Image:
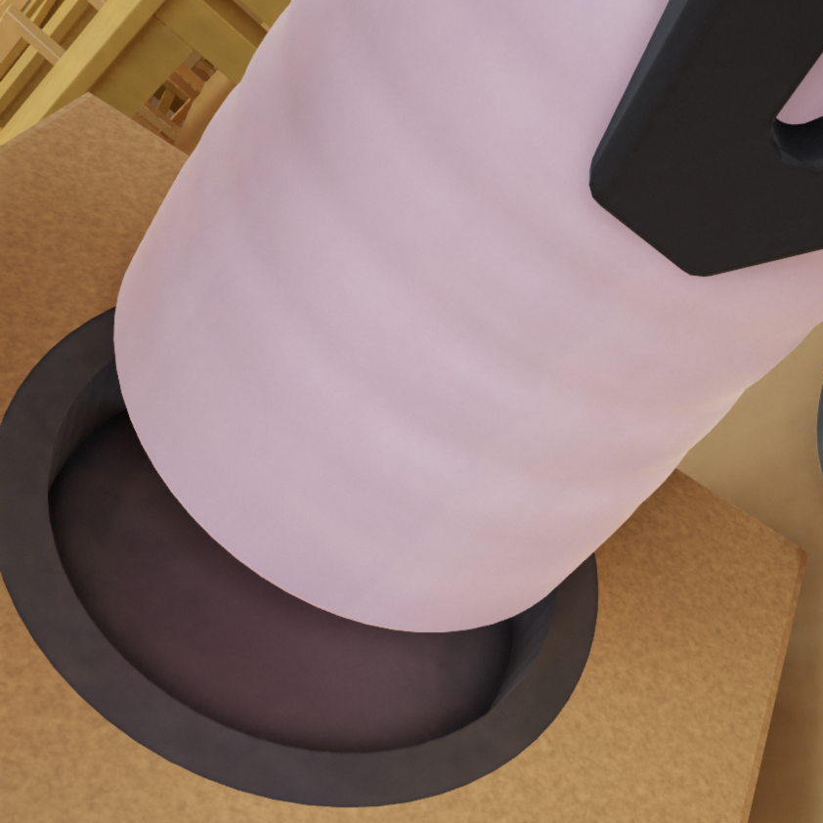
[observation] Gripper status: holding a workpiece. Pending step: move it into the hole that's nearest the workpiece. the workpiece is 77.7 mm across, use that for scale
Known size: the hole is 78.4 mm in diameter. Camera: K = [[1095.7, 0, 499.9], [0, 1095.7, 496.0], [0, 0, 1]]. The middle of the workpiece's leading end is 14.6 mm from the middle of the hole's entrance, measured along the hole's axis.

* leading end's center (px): [377, 395]
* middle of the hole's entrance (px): [326, 508]
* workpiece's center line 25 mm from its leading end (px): [461, 291]
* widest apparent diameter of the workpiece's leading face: 534 px
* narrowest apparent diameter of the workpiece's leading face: 375 px
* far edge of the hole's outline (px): [406, 353]
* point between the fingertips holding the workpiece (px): [628, 32]
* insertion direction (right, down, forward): [-0.41, 0.57, 0.72]
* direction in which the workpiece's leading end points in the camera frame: [-0.52, 0.49, 0.70]
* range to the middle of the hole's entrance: 16.8 cm
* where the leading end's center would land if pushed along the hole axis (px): [347, 453]

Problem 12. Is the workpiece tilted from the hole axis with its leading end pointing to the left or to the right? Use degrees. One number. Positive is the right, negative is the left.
-8

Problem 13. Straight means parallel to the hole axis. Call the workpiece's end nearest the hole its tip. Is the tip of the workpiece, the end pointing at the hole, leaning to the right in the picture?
No

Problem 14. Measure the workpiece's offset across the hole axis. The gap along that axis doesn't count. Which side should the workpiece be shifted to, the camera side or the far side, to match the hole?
The camera side, 11.9 mm.

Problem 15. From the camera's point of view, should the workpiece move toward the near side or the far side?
Toward the near side.

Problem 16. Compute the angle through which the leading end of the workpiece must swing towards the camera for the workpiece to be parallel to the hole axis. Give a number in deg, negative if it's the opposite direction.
1
